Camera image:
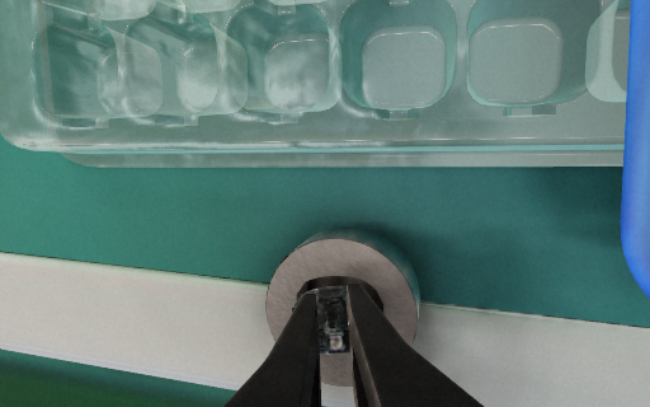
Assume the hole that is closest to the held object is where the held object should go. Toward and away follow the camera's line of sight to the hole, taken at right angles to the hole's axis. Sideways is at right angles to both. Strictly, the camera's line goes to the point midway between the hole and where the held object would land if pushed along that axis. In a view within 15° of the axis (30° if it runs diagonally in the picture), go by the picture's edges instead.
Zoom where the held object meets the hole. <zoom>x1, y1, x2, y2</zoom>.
<zoom>290, 230, 440, 380</zoom>
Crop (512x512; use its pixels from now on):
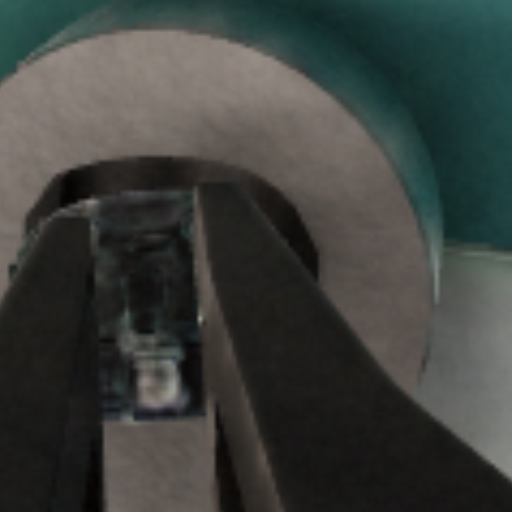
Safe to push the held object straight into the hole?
No. Tilt the held object's tail end 16° to the left, pivoting on its leading end. Then slide it straight in.
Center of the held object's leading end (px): (151, 306)
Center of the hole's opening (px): (165, 286)
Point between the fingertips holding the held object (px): (145, 265)
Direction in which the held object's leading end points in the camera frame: [-0.02, -0.25, 0.97]
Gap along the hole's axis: 4.1 mm
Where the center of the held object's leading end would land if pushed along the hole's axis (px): (161, 288)
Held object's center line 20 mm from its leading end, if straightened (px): (91, 412)
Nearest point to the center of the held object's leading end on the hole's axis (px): (156, 304)
